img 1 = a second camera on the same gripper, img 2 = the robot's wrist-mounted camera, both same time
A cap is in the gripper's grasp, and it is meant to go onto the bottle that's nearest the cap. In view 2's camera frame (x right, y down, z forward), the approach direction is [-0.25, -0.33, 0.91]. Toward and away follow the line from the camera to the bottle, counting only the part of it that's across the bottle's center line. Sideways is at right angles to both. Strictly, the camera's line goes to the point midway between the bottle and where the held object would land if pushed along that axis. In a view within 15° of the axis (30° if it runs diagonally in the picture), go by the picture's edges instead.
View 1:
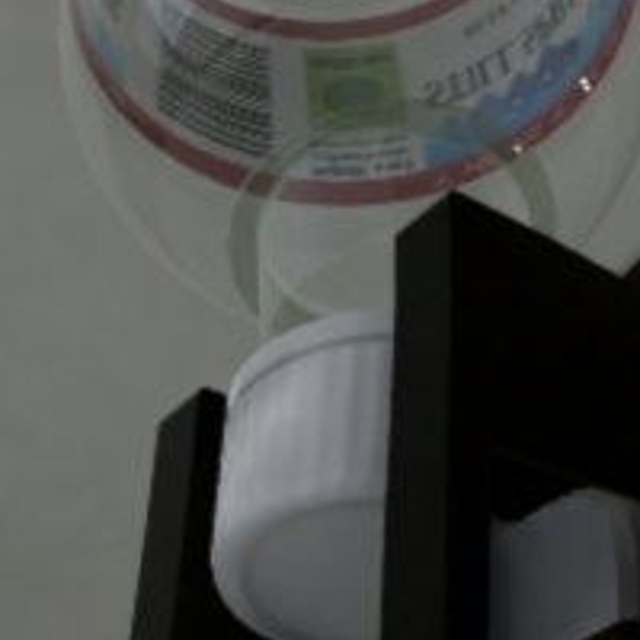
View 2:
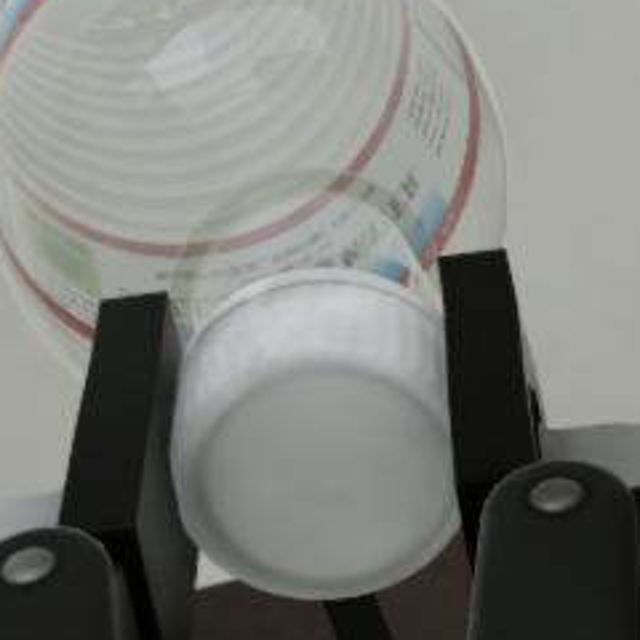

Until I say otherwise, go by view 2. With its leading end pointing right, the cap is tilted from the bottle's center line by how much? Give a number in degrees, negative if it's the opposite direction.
12.9
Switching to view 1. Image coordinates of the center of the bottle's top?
(395, 242)
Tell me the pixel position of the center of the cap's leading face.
(401, 414)
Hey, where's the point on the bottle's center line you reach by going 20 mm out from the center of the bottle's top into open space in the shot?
(418, 411)
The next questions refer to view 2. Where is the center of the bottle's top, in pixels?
(307, 301)
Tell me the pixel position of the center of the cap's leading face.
(323, 394)
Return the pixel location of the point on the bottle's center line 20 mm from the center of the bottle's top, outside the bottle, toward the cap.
(349, 394)
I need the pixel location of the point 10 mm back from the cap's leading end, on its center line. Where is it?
(322, 452)
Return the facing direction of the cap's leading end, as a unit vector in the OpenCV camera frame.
[-0.02, -0.38, 0.92]
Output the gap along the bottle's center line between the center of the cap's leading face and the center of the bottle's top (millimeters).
18 mm
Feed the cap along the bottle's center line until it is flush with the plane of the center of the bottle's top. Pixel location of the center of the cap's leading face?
(287, 308)
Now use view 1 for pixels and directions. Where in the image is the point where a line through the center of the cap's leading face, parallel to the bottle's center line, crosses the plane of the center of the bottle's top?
(382, 260)
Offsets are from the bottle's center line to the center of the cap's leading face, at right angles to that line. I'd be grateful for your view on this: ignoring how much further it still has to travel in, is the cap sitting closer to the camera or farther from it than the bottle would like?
farther
